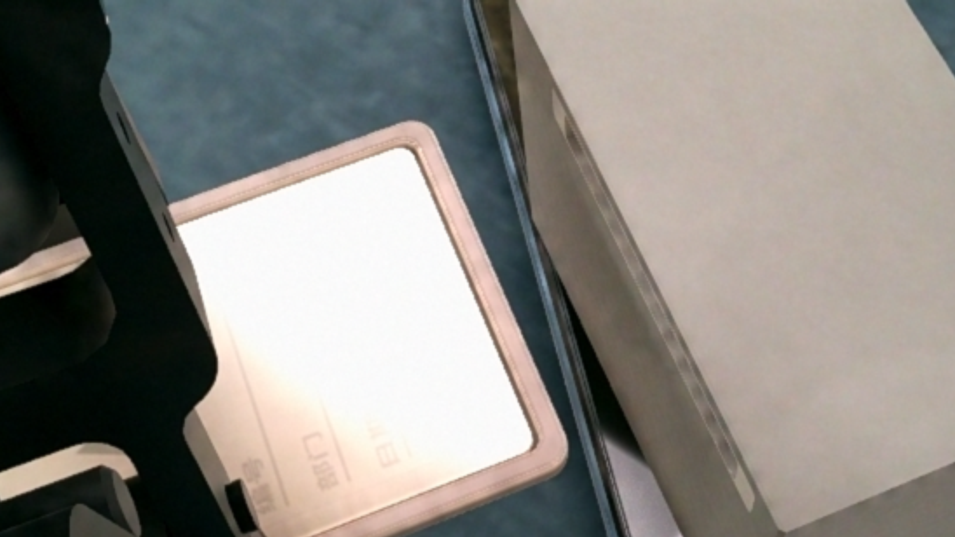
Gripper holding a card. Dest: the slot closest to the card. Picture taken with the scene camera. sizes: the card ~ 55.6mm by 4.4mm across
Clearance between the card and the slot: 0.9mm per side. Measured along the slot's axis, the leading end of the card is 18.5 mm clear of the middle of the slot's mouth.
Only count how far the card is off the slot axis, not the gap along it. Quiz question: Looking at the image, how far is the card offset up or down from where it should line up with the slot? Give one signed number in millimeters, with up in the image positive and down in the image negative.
+7.8 mm
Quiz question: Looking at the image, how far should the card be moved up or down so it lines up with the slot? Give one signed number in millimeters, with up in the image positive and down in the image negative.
-7.8 mm
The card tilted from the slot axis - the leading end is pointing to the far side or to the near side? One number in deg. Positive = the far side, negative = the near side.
-1
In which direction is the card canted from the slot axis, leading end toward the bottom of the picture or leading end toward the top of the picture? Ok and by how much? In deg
0°
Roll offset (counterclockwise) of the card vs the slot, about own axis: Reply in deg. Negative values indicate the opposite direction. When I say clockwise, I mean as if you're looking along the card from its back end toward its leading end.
1
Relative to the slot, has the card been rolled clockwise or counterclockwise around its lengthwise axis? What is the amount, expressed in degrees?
1° counterclockwise
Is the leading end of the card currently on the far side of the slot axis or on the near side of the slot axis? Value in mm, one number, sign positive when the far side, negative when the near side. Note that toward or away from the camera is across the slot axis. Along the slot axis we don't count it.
-0.4
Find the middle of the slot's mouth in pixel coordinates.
(645, 288)
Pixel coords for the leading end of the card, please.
(497, 281)
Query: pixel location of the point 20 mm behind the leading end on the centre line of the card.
(354, 335)
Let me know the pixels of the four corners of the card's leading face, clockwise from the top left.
(427, 117), (572, 450), (574, 463), (431, 135)
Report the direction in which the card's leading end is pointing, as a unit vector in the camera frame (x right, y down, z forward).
[0.92, -0.36, 0.13]
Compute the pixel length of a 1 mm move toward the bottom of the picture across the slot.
7.4
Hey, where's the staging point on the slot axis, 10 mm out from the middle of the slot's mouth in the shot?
(577, 314)
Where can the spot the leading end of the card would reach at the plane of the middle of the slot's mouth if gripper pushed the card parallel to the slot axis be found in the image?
(625, 233)
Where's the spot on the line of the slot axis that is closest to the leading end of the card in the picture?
(518, 337)
